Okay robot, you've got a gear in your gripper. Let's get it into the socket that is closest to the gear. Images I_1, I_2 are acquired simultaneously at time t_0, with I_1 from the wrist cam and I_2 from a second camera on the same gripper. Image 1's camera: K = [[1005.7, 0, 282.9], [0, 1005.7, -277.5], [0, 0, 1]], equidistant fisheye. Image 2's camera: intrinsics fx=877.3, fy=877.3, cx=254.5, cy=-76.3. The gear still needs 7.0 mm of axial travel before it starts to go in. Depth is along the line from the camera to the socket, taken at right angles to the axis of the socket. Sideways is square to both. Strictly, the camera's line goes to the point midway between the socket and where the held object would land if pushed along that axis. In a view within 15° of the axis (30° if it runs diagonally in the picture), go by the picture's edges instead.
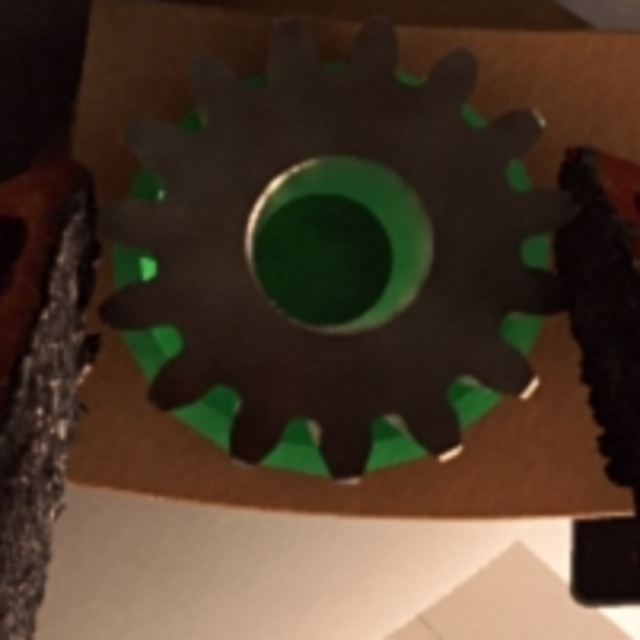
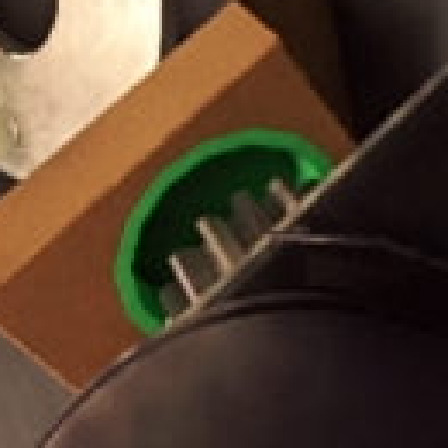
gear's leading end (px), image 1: (322, 260)
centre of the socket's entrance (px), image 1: (331, 272)
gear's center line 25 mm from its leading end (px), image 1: (340, 244)
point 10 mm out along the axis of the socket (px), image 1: (333, 280)
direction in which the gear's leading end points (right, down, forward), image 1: [-0.02, 0.55, 0.83]
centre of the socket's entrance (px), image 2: (236, 242)
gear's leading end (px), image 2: (259, 263)
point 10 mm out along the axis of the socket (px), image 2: (256, 271)
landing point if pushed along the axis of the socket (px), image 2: (245, 243)
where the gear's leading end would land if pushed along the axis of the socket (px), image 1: (322, 255)
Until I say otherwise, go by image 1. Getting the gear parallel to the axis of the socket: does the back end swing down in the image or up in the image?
down
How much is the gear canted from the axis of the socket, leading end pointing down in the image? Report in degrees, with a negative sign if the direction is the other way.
8
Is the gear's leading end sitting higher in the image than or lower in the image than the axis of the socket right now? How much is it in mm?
higher, 2 mm
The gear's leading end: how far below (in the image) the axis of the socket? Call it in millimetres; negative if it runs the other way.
-2
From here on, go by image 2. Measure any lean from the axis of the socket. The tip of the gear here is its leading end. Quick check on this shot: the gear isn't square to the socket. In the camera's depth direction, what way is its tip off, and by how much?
Toward the camera, 8°
